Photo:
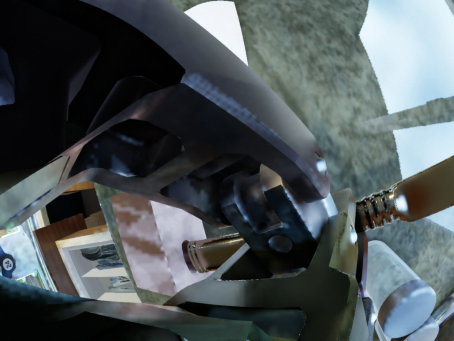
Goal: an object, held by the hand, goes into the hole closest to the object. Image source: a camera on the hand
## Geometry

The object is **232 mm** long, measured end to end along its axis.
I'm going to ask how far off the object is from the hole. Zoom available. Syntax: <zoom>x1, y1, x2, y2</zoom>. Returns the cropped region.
<zoom>150, 200, 250, 300</zoom>
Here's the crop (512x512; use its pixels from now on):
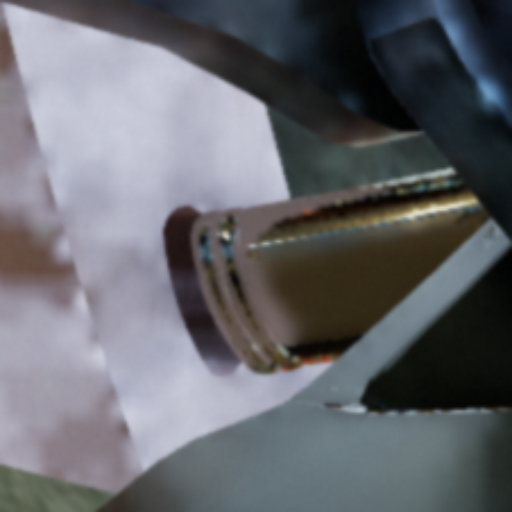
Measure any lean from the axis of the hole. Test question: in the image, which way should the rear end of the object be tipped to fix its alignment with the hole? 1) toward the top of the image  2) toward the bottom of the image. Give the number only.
2
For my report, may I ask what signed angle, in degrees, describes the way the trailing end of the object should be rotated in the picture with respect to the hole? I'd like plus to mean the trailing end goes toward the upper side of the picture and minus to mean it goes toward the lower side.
-7°
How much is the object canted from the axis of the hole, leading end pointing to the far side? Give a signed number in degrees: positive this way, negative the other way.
+3
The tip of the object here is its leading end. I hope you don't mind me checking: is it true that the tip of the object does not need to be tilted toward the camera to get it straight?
No
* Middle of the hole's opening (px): (205, 292)
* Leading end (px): (224, 296)
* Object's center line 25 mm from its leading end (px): (385, 268)
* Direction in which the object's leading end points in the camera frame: [-0.78, 0.36, 0.52]
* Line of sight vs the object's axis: 44 degrees
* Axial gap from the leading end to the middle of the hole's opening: 3.4 mm
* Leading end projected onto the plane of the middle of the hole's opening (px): (203, 295)
